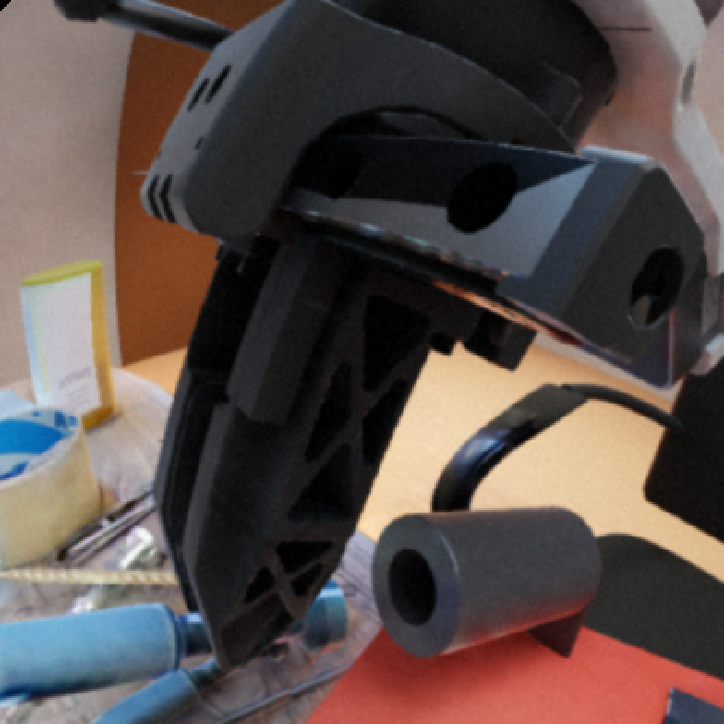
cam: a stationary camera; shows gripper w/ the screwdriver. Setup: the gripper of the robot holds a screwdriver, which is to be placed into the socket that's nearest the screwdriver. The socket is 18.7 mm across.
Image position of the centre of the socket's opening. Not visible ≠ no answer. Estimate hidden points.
[410, 587]
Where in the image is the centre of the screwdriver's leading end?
[327, 612]
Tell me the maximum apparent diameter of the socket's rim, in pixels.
79
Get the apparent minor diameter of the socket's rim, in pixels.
47
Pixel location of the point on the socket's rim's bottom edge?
[418, 626]
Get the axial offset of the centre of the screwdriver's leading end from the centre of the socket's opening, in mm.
17.9
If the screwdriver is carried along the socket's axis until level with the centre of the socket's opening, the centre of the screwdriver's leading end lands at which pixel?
[390, 600]
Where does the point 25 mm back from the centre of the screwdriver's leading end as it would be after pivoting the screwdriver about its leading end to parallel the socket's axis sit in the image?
[227, 632]
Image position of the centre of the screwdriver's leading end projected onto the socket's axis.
[346, 599]
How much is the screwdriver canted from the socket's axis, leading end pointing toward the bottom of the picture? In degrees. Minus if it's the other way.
2
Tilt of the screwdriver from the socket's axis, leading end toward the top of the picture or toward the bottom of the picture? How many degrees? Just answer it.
2° down
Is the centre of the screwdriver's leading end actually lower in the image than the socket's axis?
Yes
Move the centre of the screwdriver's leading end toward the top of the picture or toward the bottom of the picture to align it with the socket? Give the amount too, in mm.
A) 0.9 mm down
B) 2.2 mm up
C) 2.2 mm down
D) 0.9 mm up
B
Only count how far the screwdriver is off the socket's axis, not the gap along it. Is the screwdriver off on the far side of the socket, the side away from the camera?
Yes
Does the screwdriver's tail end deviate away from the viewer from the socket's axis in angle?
No
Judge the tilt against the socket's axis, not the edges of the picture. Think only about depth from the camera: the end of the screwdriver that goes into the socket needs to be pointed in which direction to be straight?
Toward the camera
